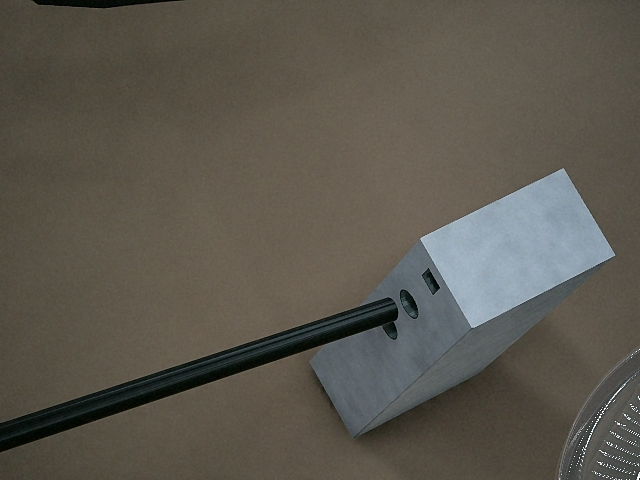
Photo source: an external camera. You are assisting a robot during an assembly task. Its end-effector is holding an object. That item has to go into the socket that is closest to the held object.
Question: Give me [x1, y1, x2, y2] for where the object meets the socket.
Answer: [280, 220, 460, 400]
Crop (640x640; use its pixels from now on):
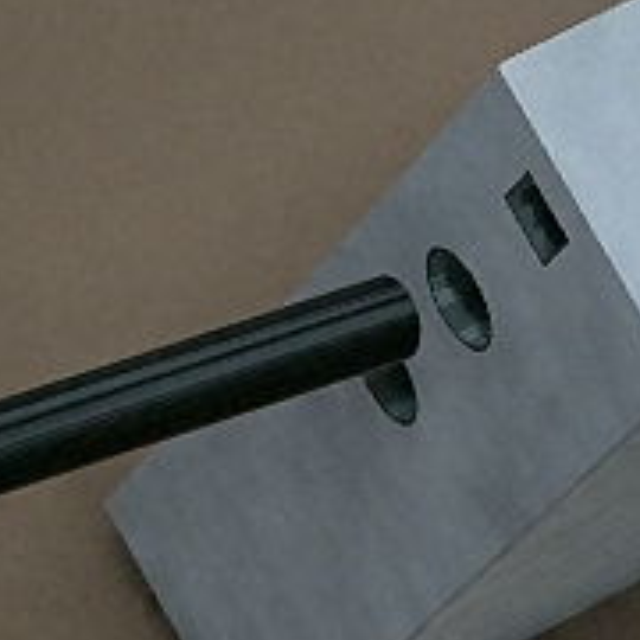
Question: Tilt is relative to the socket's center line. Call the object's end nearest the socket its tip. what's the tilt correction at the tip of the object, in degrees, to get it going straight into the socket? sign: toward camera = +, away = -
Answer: +11.5°
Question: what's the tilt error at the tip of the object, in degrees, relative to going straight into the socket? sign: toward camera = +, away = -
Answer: -11.5°
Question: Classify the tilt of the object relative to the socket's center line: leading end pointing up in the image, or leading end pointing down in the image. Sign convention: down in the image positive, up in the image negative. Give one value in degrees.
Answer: 6.8
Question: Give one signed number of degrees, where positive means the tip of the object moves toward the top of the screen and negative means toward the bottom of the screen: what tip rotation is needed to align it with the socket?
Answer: 6.8
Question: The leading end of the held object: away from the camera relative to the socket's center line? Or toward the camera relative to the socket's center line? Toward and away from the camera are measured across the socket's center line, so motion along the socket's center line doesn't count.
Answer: Away
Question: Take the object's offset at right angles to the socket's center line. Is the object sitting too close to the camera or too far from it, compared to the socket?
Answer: Too far
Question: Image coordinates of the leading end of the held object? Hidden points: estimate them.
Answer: (393, 317)
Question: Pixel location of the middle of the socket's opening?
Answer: (459, 299)
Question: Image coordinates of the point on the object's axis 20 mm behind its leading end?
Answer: (149, 398)
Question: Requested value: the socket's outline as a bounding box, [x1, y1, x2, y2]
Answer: [429, 251, 488, 346]
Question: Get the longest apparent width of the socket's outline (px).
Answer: 104
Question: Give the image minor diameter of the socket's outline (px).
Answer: 42
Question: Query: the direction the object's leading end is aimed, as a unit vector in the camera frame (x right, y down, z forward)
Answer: [0.80, -0.24, 0.55]
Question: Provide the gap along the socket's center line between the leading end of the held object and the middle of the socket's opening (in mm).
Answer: 3.5
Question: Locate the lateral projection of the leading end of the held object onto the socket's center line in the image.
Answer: (415, 320)
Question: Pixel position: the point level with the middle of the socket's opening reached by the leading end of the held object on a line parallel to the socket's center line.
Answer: (436, 295)
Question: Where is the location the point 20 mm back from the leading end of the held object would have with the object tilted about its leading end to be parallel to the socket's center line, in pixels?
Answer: (138, 444)
